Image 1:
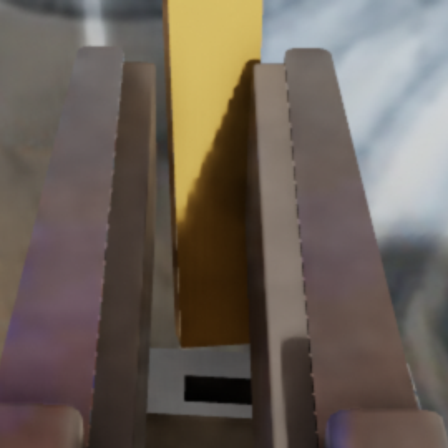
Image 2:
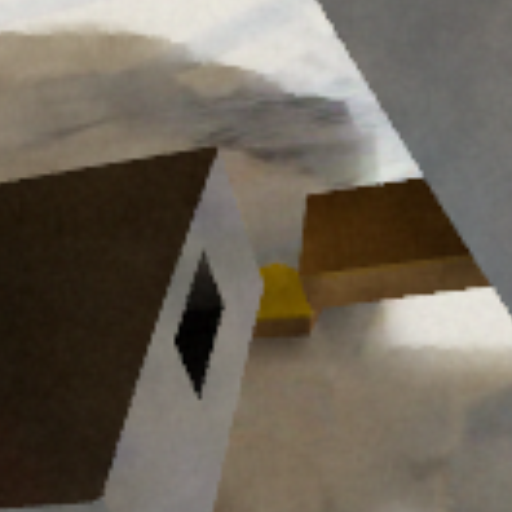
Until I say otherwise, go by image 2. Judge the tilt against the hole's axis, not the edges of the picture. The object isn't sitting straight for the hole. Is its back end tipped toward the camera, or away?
Away
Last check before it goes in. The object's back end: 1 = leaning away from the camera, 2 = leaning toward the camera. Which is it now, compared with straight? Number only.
1
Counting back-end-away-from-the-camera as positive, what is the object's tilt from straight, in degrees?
4 degrees
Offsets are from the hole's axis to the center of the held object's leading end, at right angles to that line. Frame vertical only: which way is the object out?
Toward the top
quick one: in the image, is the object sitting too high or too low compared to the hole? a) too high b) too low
a
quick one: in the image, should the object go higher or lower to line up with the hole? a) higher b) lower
b
